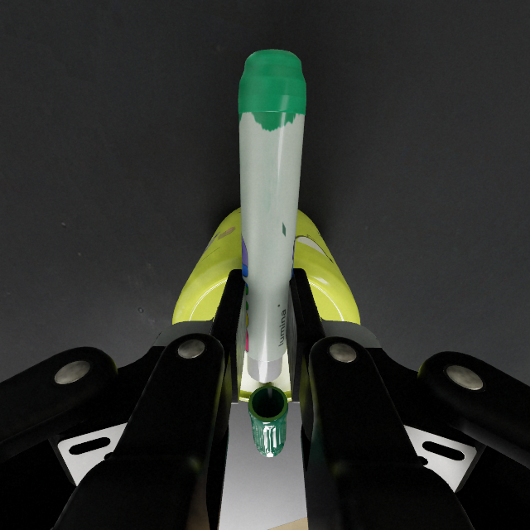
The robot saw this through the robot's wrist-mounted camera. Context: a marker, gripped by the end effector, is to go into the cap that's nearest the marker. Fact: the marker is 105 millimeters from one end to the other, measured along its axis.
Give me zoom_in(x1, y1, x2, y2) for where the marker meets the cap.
zoom_in(120, 230, 350, 460)
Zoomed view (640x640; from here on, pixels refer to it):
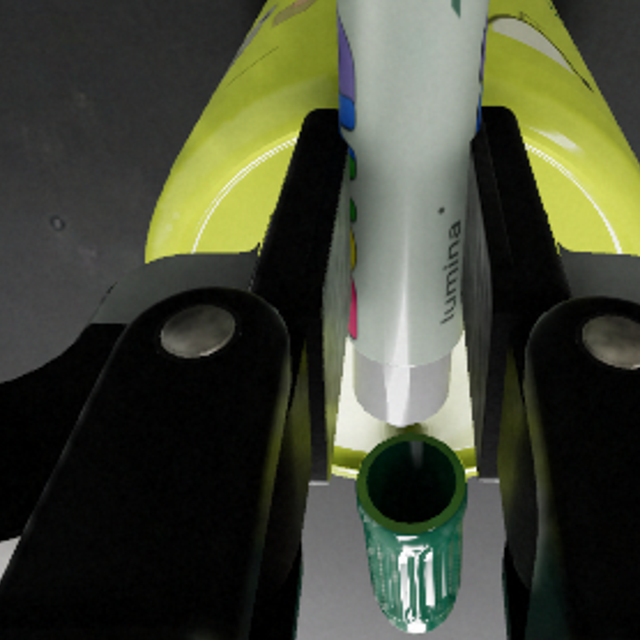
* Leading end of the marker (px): (399, 422)
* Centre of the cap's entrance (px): (411, 479)
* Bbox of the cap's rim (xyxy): [366, 440, 455, 522]
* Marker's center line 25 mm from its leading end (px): (403, 285)
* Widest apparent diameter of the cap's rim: 90 px
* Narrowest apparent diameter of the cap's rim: 82 px
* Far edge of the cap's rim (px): (408, 440)
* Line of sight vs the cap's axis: 36 deg
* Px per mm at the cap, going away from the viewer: 5.6
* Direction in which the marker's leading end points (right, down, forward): [-0.02, 0.90, 0.43]
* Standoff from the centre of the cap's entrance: 21.3 mm
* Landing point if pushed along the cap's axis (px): (405, 517)
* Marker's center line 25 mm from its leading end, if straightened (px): (391, 286)

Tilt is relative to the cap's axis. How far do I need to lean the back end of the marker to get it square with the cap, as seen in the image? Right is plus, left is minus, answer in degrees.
-3°

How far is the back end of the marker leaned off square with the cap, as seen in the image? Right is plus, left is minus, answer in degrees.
3°

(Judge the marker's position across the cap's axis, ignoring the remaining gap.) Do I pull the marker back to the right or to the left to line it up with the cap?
right

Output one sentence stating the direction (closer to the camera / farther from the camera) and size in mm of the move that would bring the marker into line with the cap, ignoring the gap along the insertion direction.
Move it 6.3 mm farther from the camera.

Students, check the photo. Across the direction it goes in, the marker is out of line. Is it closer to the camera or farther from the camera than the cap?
Closer
